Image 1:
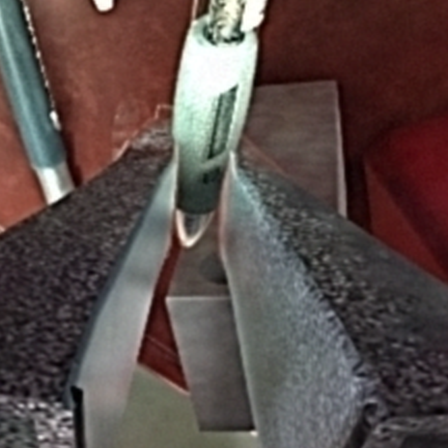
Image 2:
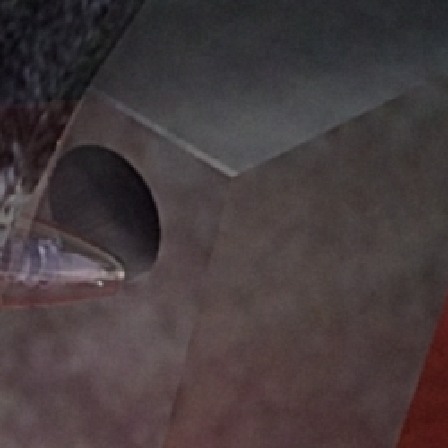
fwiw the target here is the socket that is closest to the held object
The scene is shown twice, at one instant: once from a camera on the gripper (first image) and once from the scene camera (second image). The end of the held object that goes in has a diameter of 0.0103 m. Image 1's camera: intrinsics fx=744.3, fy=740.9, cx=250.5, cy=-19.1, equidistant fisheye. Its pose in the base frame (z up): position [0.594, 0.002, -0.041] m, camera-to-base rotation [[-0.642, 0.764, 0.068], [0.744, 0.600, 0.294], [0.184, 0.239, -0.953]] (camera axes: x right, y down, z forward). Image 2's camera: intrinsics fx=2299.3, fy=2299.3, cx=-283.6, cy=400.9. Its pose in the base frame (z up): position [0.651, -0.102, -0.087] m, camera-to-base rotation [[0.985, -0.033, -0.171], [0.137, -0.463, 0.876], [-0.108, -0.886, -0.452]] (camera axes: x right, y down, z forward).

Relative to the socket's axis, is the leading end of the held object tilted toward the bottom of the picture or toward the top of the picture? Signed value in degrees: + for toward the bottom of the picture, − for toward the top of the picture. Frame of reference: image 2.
27
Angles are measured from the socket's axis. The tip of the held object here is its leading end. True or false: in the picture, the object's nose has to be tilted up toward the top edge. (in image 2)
True
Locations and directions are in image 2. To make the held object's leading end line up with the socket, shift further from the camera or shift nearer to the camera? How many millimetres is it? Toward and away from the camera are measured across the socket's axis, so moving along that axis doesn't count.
5.5 mm further
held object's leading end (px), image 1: [186, 242]
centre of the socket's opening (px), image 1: [228, 265]
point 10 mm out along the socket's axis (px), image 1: [221, 225]
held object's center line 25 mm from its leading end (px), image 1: [199, 166]
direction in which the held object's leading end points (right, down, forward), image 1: [-0.16, 0.78, 0.60]
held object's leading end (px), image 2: [114, 275]
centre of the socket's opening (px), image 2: [103, 214]
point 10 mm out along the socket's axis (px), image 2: [19, 255]
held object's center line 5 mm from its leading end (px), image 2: [65, 267]
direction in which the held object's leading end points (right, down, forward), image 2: [0.84, 0.10, 0.53]
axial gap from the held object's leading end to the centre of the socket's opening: 6.9 mm
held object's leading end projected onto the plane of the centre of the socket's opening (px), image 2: [172, 246]
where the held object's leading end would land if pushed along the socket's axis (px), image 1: [192, 269]
